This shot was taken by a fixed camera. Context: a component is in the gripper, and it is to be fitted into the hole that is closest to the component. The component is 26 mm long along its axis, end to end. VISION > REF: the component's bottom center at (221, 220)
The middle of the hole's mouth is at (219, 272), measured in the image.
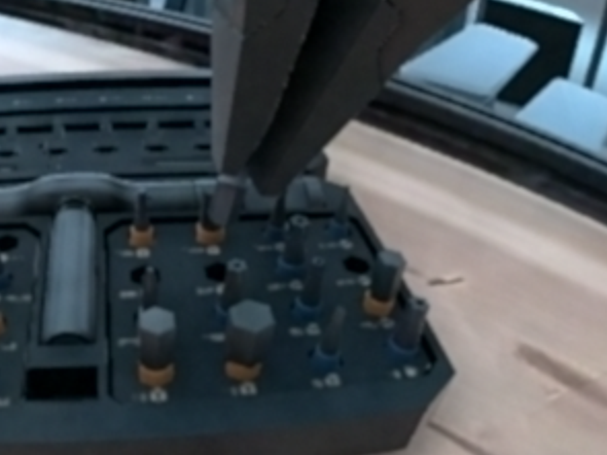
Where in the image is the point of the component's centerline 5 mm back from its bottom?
(227, 200)
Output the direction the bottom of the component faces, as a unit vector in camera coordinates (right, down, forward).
[-0.25, 0.90, 0.36]
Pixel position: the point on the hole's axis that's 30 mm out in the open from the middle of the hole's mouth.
(230, 163)
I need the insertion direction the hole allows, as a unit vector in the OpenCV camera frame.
[-0.03, 0.80, 0.60]
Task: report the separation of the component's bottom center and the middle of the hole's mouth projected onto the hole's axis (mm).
13.7 mm
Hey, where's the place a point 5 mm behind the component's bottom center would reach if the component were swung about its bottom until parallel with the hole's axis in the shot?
(222, 202)
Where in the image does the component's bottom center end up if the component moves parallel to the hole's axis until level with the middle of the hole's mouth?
(216, 267)
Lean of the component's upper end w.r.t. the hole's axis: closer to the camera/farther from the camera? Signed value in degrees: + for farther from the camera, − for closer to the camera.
16
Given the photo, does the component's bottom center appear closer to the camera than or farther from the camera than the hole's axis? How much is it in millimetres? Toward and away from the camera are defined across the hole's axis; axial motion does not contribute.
farther, 1.8 mm
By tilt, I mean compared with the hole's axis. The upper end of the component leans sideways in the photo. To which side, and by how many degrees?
Right, 11°
